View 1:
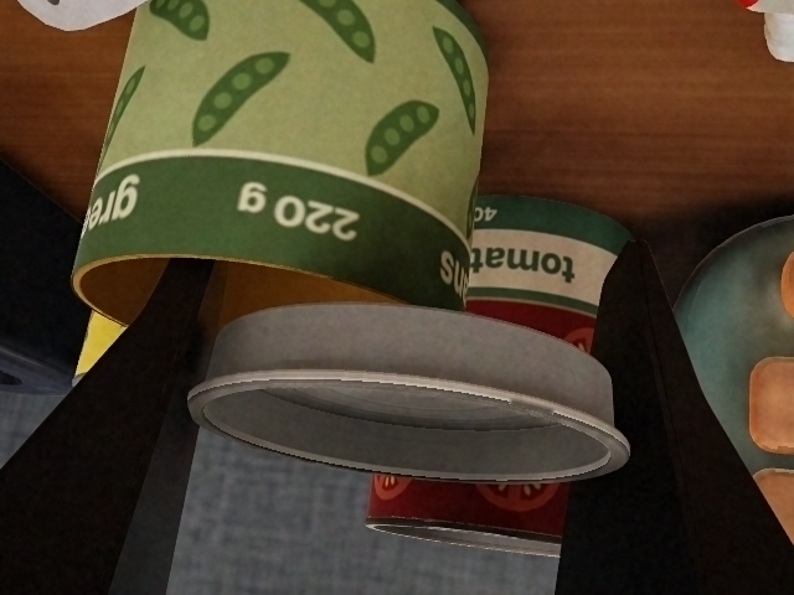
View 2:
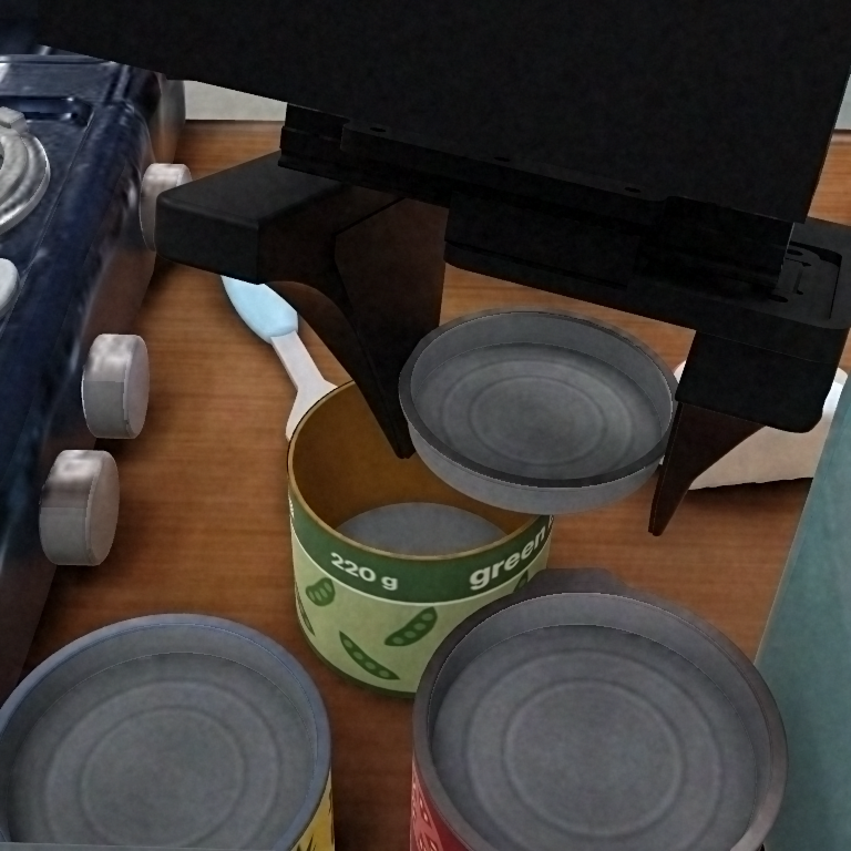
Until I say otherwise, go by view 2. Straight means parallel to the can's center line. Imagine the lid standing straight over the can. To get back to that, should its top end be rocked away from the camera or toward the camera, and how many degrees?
Toward the camera, 3 degrees.
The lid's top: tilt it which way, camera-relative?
Toward the camera.
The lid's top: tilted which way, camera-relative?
Away from the camera.
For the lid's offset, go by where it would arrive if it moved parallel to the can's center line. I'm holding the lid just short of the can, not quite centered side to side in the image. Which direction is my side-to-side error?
Rightward.
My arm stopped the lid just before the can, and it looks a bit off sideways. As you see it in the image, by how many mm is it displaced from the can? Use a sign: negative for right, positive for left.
-25.2 mm
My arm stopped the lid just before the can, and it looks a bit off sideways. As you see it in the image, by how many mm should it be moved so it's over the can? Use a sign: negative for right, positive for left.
+25.2 mm
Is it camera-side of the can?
No.
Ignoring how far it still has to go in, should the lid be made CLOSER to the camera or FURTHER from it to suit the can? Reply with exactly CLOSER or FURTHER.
CLOSER
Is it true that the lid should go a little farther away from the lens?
No
